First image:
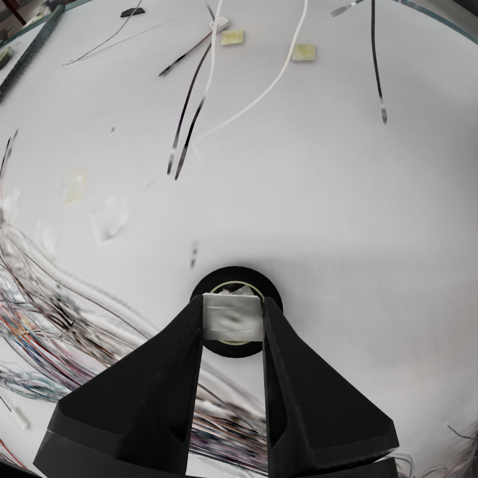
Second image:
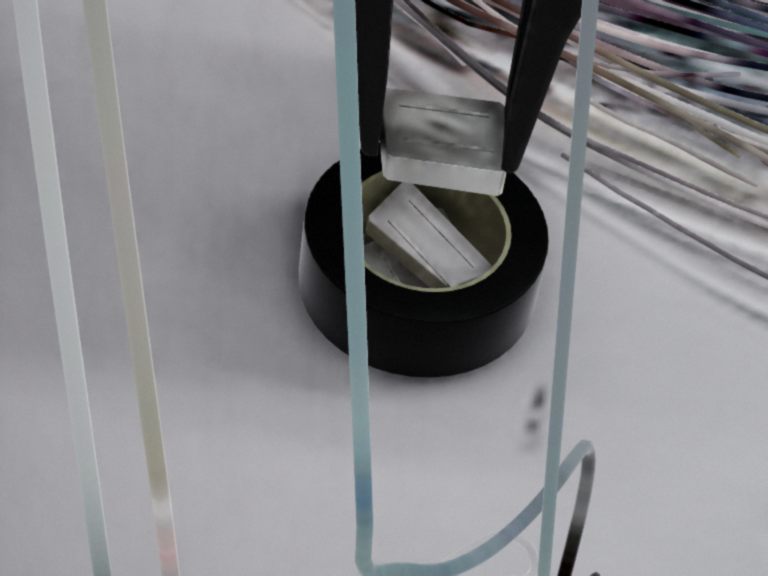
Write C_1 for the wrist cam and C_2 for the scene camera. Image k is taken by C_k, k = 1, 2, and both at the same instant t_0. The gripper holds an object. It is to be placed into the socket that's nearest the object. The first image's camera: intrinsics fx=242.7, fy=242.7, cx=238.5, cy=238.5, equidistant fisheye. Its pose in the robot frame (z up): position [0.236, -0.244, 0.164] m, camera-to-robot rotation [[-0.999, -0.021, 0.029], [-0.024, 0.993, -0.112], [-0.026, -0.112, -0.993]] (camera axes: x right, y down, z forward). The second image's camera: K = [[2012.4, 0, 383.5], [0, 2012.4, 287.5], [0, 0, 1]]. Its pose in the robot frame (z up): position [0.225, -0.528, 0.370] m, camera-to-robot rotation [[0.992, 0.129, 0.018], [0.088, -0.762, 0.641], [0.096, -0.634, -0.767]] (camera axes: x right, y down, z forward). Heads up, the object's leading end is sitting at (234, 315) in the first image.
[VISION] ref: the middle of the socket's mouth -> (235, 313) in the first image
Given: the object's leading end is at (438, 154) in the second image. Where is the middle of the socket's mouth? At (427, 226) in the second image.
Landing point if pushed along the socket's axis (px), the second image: (423, 242)
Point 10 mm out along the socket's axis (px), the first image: (234, 317)
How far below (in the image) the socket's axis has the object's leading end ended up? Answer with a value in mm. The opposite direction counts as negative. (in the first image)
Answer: -5
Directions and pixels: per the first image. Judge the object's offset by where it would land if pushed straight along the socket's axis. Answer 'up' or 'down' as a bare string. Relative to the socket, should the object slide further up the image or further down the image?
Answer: down
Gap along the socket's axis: 30 mm
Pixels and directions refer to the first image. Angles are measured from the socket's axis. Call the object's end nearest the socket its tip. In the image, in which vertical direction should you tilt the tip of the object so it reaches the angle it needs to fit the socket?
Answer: Up
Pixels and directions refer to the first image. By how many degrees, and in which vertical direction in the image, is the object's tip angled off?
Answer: 2° down
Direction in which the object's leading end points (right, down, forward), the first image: [0.02, 0.15, 0.99]
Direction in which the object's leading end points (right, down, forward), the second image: [-0.09, 0.61, 0.79]
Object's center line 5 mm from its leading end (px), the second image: (440, 139)
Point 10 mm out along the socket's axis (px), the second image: (432, 197)
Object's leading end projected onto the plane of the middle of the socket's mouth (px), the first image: (236, 305)
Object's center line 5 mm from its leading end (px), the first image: (233, 317)
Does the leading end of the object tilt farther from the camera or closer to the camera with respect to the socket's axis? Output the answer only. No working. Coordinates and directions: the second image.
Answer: Farther
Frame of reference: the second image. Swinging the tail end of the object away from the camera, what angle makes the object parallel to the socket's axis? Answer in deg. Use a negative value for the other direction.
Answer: 2
